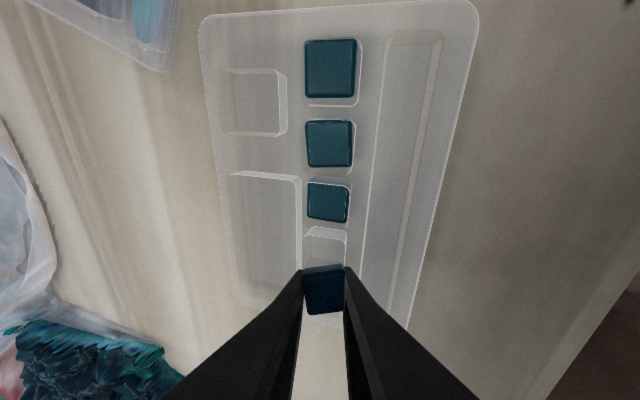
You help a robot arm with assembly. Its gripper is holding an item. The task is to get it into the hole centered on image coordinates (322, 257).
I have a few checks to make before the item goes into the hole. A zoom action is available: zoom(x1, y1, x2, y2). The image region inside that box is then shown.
zoom(270, 230, 390, 350)
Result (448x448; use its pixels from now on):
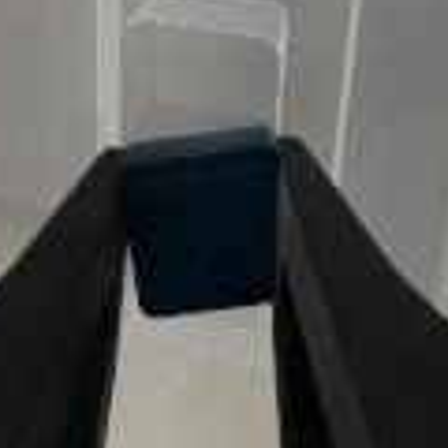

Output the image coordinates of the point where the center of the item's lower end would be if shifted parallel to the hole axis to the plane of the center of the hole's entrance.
(220,163)

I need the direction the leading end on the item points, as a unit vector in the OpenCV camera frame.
[0.01, -0.14, 0.99]

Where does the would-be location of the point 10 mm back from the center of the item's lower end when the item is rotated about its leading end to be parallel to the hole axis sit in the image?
(190,255)

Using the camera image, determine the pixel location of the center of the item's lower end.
(208,199)

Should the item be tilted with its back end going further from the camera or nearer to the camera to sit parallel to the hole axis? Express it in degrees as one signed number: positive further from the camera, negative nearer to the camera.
17

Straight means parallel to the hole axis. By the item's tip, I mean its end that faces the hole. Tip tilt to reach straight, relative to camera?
17° toward the camera.

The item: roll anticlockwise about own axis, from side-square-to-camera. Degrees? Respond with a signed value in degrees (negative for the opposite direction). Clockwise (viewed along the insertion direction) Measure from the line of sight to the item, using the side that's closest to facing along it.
7

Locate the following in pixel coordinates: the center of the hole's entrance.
(197,102)

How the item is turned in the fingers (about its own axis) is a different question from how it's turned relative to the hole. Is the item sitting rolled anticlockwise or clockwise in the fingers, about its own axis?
Anticlockwise

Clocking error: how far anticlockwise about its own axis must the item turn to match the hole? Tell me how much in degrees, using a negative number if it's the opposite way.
-12

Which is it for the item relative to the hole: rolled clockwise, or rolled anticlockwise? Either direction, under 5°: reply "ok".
Anticlockwise

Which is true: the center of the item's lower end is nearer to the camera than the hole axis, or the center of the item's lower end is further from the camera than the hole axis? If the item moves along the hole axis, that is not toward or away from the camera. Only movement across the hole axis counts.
Further

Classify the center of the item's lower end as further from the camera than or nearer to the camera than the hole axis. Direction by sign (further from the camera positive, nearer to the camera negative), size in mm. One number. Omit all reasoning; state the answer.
8

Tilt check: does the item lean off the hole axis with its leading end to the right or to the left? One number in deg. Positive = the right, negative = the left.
-9

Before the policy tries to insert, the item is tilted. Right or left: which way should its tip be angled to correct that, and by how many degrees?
Right, 9 degrees

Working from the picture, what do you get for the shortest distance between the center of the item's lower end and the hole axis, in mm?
10
